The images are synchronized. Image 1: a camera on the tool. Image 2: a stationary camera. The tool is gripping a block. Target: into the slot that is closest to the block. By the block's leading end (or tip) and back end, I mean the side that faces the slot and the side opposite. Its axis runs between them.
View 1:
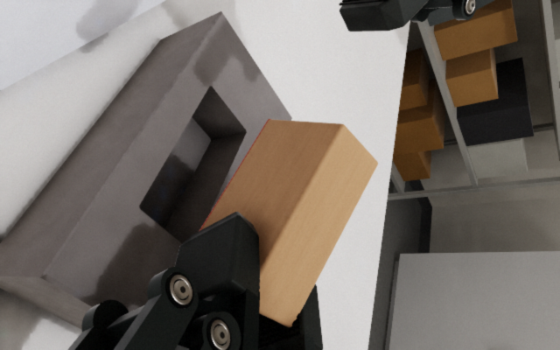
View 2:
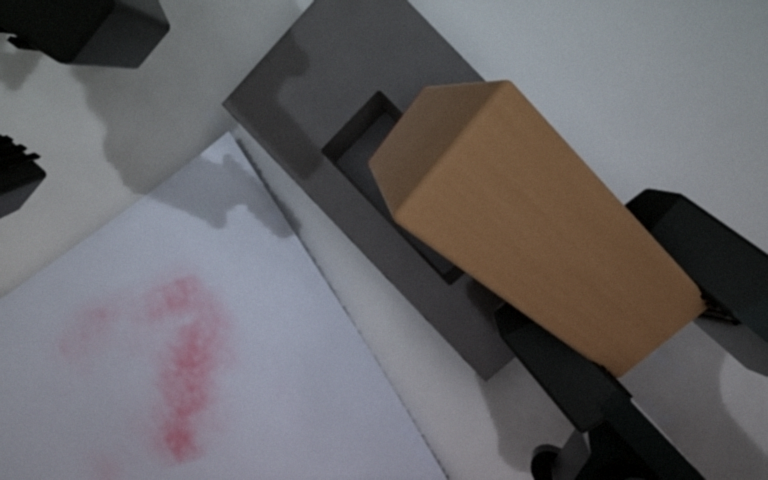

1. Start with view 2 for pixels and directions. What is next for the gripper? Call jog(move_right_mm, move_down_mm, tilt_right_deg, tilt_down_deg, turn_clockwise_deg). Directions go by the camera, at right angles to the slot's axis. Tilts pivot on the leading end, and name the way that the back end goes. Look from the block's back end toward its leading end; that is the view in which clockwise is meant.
jog(-12.9, -3.4, -13, -20, 8)

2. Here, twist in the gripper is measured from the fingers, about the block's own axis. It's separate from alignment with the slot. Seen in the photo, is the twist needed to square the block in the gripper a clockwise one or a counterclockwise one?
It's a clockwise twist.

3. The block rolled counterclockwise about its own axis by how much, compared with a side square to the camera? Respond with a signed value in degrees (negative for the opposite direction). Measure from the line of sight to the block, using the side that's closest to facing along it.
-4.0
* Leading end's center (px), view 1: (247, 200)
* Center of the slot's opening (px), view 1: (201, 162)
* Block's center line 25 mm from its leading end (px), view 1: (305, 221)
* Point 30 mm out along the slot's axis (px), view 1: (281, 147)
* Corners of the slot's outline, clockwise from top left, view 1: (210, 84), (247, 131), (191, 251), (138, 207)
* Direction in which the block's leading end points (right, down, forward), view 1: [-0.60, -0.15, 0.79]
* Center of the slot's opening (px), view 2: (414, 188)
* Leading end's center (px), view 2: (478, 197)
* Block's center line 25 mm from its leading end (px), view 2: (555, 252)
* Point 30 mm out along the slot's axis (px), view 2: (415, 172)
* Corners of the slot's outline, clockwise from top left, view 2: (379, 88), (514, 228), (449, 286), (319, 150)
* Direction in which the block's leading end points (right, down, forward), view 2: [-0.13, -0.41, 0.90]
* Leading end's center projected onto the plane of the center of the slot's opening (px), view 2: (464, 201)
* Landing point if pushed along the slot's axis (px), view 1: (201, 205)

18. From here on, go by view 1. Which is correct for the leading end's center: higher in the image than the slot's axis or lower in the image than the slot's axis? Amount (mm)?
Lower, 13 mm

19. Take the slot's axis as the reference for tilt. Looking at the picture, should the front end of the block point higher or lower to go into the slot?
lower

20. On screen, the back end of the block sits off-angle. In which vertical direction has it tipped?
Down
